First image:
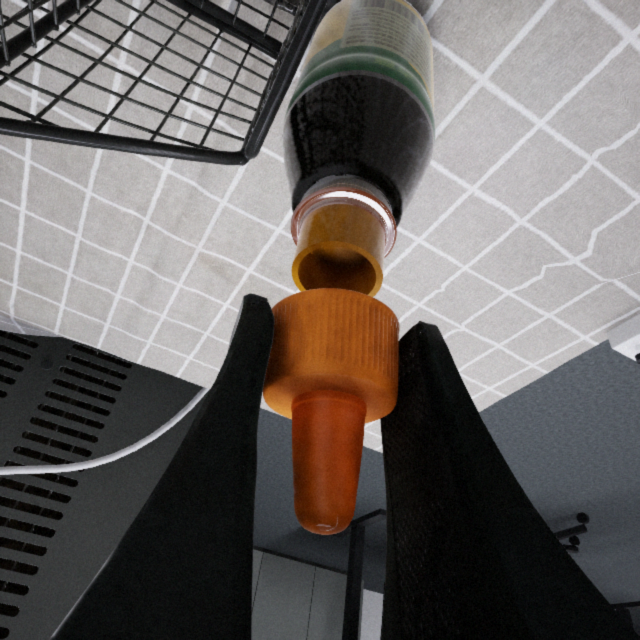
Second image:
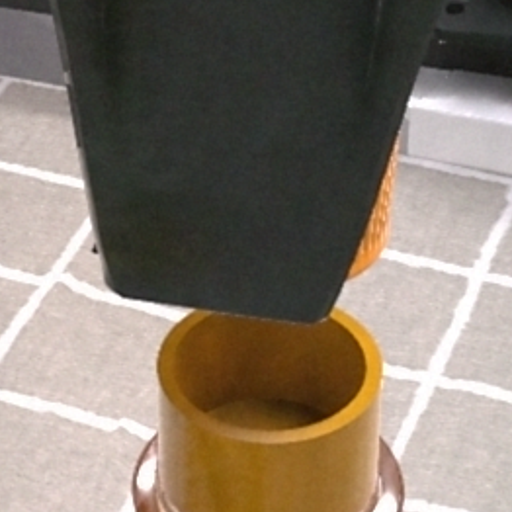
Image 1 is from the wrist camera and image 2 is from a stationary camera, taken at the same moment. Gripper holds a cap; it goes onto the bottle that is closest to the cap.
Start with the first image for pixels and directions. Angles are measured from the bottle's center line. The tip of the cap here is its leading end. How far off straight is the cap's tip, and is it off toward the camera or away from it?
6.8°, toward the camera
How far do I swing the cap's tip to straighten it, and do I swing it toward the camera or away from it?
6.8°, away from the camera
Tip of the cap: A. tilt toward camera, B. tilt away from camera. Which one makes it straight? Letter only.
B
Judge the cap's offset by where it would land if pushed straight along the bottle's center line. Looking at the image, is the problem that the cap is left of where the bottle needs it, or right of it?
It's right of it.
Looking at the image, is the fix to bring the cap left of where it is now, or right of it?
The fix is to bring it left.
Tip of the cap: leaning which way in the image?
Left
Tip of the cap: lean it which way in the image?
Right
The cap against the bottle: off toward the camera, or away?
toward the camera
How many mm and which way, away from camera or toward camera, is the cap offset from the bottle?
4 mm toward the camera.
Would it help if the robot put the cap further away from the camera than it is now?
Yes
